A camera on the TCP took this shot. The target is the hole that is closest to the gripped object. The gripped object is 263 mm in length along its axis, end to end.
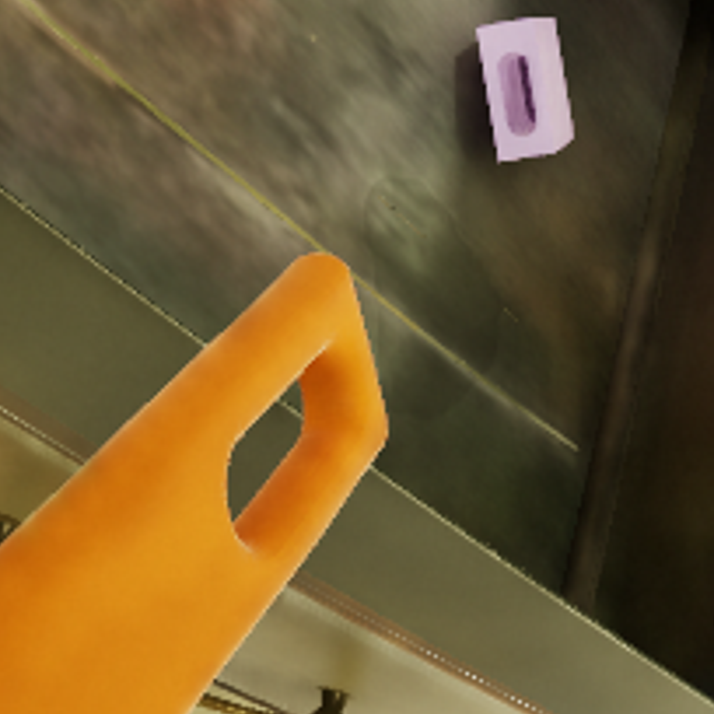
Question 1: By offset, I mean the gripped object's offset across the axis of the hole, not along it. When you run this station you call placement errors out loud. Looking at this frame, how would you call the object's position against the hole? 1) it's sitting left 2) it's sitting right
2

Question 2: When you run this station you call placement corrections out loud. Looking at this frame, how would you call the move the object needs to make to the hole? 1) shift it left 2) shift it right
1

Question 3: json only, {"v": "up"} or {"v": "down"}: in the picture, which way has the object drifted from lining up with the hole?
{"v": "down"}

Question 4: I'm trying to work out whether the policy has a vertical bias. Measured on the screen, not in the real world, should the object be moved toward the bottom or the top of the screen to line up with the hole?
Top

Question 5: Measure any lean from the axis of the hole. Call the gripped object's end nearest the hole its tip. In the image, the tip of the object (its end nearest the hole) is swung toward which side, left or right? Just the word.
right

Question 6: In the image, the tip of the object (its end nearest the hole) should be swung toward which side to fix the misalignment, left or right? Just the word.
left

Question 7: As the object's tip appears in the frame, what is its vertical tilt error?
Tip tilted up

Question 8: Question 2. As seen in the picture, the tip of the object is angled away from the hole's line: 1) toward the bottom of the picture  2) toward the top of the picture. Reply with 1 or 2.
2
